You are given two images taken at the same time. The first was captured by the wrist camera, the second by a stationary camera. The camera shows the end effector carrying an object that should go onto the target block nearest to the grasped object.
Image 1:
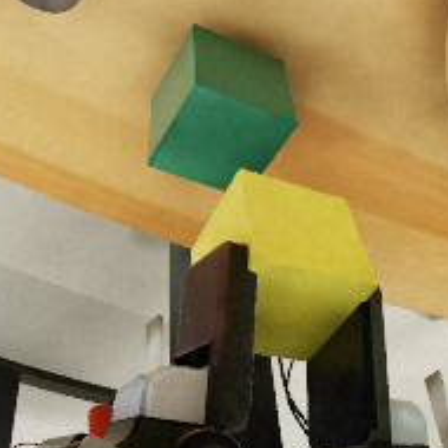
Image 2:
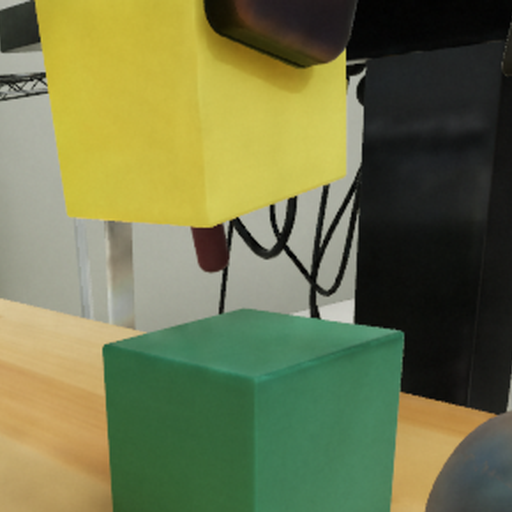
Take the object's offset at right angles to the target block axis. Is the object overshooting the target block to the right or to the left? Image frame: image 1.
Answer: right
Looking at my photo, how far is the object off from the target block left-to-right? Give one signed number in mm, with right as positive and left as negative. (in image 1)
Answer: +8.8 mm
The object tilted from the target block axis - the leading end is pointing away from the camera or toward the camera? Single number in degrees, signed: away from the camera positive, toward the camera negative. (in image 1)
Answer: 6
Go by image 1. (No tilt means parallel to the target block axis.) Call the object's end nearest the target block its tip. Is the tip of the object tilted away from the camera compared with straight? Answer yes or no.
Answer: yes
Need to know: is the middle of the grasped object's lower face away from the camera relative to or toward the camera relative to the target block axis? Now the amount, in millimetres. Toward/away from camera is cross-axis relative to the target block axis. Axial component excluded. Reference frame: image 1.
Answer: 12.7 mm away
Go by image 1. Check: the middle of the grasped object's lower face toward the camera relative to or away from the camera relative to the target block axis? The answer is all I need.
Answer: Away
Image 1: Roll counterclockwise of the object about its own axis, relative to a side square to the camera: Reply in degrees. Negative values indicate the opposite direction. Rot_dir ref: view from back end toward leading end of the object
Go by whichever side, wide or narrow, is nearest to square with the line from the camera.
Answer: -36
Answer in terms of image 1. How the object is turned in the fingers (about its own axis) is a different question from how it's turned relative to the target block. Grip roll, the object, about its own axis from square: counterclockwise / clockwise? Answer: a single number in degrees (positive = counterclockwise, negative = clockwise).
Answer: 2
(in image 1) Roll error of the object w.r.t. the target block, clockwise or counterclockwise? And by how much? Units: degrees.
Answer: 2° counterclockwise
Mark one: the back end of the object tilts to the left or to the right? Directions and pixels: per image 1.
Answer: right
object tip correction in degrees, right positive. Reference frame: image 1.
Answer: 2
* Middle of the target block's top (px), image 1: (221, 146)
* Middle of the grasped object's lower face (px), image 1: (267, 226)
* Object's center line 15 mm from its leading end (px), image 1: (276, 270)
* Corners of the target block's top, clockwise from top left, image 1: (194, 83), (301, 123), (245, 199), (145, 166)
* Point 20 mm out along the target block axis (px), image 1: (226, 204)
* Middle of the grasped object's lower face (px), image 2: (203, 198)
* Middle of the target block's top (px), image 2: (248, 337)
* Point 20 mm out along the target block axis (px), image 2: (249, 183)
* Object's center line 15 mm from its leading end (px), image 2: (194, 85)
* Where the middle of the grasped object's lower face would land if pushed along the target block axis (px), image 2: (204, 317)
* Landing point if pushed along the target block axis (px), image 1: (260, 177)
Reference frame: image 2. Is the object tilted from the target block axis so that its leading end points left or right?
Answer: Right
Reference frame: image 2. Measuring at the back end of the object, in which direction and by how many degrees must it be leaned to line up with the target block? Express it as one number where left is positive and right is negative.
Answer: -3°
